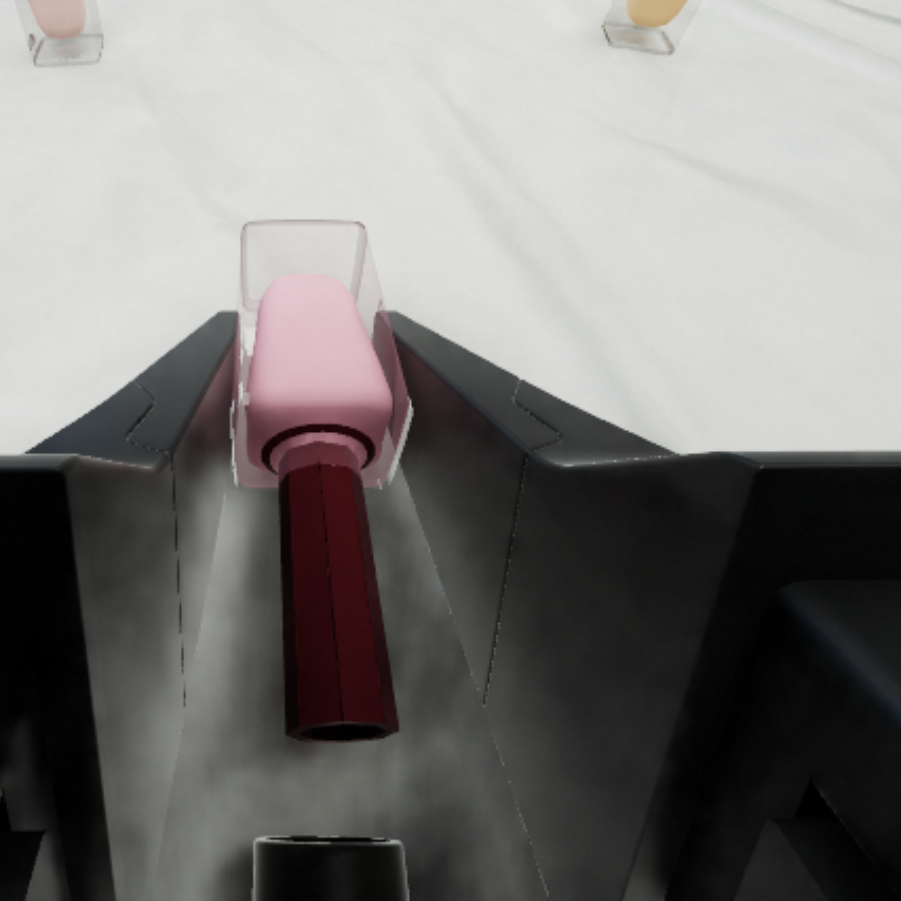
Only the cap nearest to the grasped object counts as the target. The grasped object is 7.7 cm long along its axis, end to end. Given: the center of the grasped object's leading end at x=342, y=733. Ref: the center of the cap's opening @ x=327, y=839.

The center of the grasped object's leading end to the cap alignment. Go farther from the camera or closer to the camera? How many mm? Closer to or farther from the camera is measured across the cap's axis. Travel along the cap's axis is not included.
Hard to tell from this view: probably between 1.0 mm closer and 18.0 mm farther. A closer look or another angle would help.
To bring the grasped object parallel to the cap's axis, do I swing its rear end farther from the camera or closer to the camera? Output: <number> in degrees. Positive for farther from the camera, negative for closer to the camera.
-4.5
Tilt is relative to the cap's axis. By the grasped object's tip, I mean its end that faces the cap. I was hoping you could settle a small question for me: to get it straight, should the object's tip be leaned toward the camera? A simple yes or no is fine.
No
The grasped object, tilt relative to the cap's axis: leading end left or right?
right
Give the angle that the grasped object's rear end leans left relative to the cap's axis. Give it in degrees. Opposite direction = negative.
1.9
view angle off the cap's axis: 88.1 deg
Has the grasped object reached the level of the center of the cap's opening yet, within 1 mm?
no
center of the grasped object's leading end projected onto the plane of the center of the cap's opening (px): x=349, y=845
